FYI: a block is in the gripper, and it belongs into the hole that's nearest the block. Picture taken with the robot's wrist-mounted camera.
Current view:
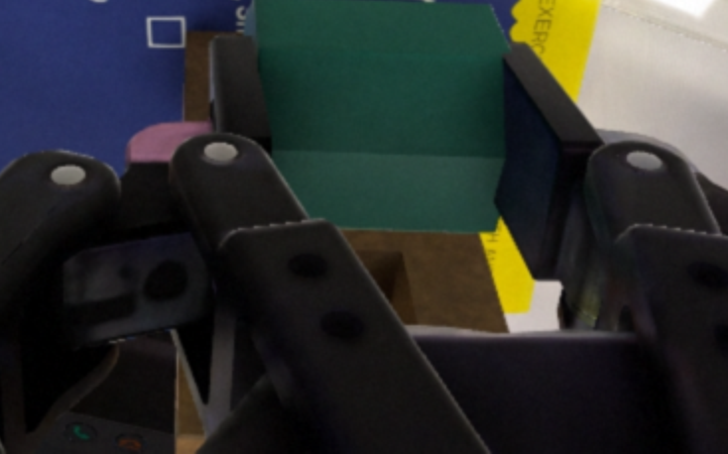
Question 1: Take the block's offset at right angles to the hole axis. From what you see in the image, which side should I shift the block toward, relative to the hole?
The left
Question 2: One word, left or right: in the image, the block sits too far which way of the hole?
right
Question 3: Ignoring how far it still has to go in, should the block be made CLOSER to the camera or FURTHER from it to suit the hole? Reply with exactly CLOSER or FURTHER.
FURTHER
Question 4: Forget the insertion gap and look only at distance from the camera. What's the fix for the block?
Move it away from the camera.
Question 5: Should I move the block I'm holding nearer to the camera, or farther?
I should move it farther.
